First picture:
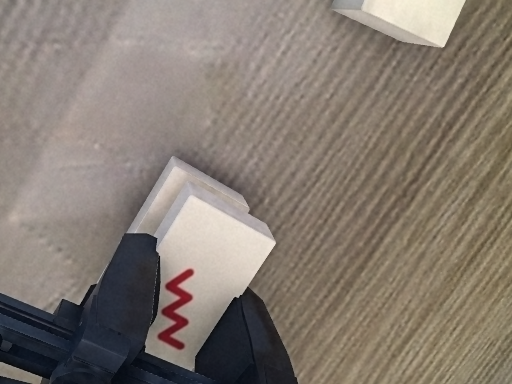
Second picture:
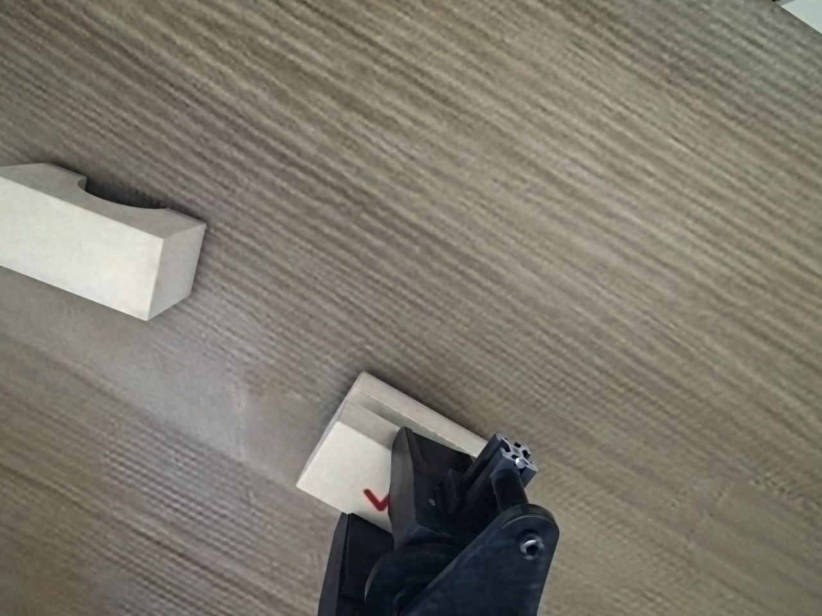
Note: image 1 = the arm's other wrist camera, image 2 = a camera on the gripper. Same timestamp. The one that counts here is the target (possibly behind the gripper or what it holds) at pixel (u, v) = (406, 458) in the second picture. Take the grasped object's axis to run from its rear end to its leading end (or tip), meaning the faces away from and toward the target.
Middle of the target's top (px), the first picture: (167, 263)
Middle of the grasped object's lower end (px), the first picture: (178, 280)
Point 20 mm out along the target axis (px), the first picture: (171, 289)
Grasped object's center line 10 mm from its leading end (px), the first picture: (180, 295)
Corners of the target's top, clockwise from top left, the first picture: (174, 164), (253, 208), (162, 352), (82, 318)
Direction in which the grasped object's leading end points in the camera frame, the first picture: [-0.17, -0.30, 0.94]
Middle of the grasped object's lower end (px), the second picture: (403, 472)
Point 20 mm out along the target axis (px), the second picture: (399, 492)
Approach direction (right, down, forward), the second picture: [0.12, -0.31, 0.94]
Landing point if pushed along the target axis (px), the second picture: (408, 451)
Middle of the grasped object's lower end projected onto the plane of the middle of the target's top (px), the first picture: (176, 264)
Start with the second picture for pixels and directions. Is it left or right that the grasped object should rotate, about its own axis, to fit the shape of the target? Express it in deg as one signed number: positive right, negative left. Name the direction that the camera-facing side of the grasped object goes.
0
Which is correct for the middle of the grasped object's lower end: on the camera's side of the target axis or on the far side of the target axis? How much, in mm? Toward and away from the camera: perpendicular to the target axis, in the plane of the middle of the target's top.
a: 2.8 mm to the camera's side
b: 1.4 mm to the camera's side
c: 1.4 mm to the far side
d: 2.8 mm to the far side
a
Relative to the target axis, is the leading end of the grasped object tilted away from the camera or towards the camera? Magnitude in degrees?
1° towards
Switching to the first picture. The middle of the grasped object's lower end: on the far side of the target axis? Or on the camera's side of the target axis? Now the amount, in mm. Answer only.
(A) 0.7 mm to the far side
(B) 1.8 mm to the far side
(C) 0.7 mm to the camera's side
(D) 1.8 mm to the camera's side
A
